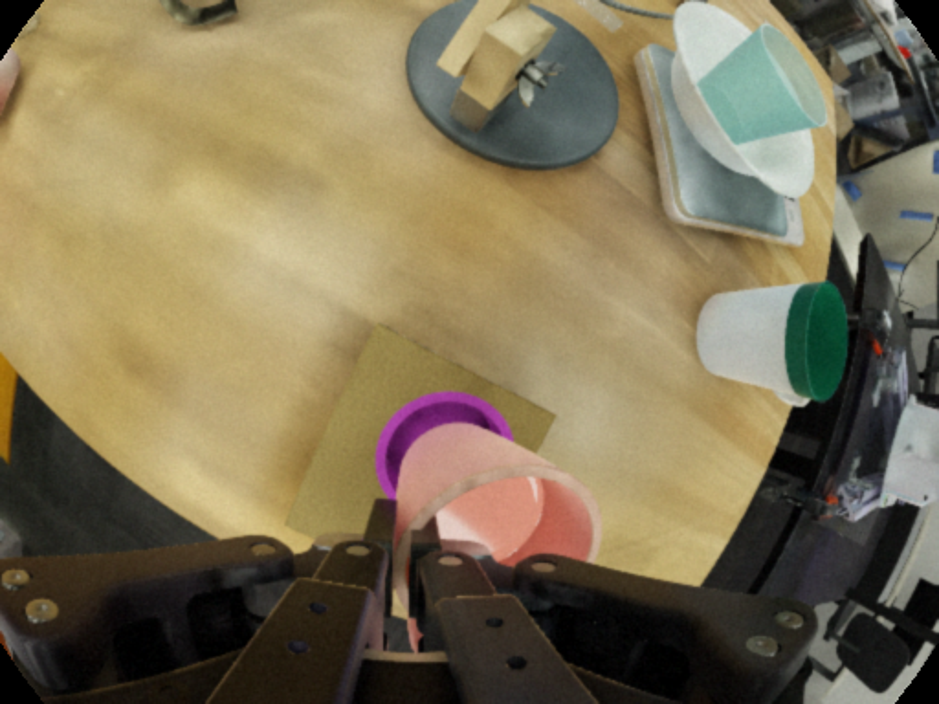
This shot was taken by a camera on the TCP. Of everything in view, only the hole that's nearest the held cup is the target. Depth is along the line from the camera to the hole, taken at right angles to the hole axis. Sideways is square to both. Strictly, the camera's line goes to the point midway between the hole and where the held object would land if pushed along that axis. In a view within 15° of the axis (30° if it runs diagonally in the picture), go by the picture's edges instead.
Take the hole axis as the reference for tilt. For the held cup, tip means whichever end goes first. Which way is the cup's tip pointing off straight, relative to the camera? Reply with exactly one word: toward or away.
toward
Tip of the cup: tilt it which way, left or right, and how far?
2° to the right
